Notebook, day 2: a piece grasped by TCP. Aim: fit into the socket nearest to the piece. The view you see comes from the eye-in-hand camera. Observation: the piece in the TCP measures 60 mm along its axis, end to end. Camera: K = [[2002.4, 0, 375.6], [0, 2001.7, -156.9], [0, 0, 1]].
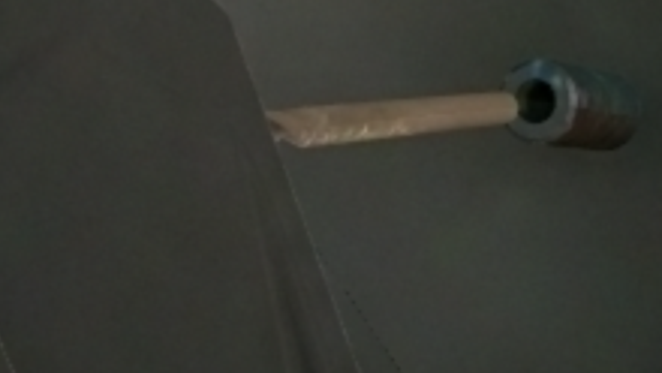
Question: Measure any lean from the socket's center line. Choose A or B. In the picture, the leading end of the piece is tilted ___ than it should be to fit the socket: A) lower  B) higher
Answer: B
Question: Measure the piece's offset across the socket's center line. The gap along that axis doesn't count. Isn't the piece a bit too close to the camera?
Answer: Yes
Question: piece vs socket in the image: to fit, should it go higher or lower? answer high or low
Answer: high
